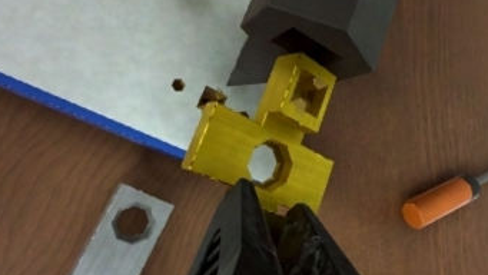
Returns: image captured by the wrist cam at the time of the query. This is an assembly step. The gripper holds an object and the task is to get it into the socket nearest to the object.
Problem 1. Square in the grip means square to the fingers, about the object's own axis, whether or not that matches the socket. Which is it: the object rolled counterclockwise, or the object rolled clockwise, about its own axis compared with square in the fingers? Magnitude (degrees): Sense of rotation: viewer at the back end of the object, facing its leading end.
clockwise, 11°
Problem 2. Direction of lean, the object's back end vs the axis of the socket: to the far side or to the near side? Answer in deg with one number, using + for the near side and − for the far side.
-1
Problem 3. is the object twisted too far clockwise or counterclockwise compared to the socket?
clockwise
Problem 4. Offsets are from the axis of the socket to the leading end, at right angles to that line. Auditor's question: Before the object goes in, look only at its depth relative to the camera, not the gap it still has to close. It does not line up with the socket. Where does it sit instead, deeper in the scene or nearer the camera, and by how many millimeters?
Deeper in the scene, 4.6 mm
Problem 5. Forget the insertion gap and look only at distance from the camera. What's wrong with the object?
Too far from the camera.
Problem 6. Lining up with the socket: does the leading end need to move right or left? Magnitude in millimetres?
left, 2.2 mm
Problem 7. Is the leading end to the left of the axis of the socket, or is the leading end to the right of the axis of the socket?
right
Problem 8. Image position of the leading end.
(307, 66)
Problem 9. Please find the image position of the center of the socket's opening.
(306, 49)
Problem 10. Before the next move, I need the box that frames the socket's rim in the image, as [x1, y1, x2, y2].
[269, 26, 344, 68]
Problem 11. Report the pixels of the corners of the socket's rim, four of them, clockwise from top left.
(269, 40), (292, 26), (344, 59), (317, 68)
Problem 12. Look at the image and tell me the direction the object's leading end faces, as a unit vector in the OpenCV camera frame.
[0.32, -0.92, 0.22]
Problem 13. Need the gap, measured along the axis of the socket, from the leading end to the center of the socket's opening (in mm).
3.3 mm
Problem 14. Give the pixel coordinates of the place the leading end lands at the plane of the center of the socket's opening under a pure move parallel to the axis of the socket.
(310, 57)
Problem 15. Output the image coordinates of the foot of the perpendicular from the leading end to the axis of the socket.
(302, 58)
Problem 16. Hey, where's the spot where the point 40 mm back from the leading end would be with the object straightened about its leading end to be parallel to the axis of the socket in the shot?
(263, 183)
